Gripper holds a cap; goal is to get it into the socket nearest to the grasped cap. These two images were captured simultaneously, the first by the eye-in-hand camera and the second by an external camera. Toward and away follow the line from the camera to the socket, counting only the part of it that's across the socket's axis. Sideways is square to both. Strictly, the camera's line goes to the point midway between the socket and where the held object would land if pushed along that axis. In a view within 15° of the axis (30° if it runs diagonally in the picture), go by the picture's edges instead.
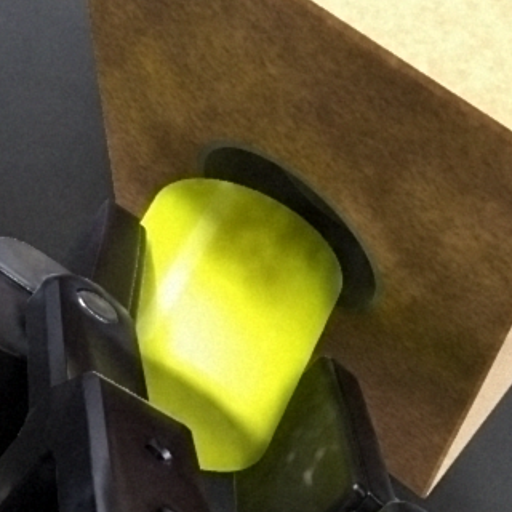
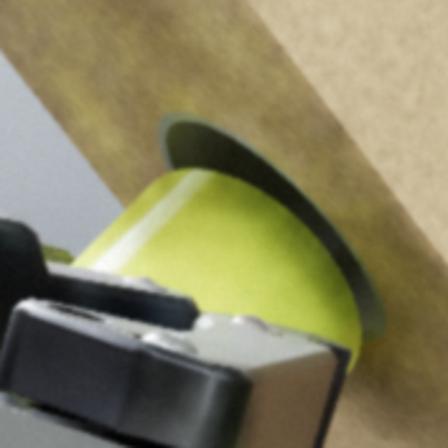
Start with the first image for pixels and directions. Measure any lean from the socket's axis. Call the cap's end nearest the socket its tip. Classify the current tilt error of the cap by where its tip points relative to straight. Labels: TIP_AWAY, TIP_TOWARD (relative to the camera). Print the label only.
TIP_AWAY
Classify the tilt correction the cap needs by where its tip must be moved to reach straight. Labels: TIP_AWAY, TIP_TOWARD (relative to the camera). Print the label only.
TIP_TOWARD
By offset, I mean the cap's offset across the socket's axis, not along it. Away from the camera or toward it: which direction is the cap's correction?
Toward the camera.
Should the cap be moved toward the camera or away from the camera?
toward the camera
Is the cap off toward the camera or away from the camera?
away from the camera
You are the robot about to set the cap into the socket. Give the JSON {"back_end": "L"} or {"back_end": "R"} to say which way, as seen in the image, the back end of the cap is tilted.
{"back_end": "R"}
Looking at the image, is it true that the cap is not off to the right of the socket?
Yes
